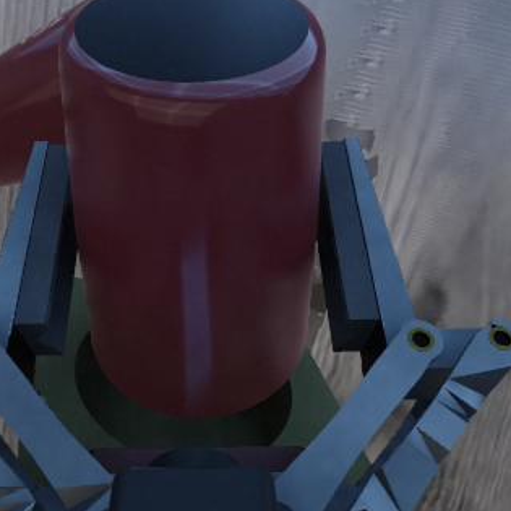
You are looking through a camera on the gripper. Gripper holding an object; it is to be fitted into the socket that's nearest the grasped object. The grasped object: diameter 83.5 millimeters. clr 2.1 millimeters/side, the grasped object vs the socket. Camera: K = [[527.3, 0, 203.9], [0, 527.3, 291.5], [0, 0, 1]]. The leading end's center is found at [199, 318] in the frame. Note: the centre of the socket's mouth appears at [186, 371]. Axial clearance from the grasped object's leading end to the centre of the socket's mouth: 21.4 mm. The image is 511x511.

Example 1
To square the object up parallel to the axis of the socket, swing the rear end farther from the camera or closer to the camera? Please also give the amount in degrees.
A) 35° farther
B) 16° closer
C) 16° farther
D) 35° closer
C

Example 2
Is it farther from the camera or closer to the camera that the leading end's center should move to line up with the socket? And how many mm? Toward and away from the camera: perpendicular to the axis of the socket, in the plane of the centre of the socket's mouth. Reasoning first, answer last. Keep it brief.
Leading end at [199, 318], socket at [186, 371]
Gap along the axis ≈ 21.4 mm
Pushed straight in, it lands at [187, 357]
Its miss has a component of 13.5 px farther from the camera
Scale that way ≈ 1.72 px/mm
Offset = 13.5 / 1.72 = 7.8 mm
So: Closer, 7.8 mm
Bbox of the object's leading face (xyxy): [91, 241, 306, 418]
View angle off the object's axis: 36°
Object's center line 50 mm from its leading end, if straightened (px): [230, 206]
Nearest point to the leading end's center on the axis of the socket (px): [198, 332]
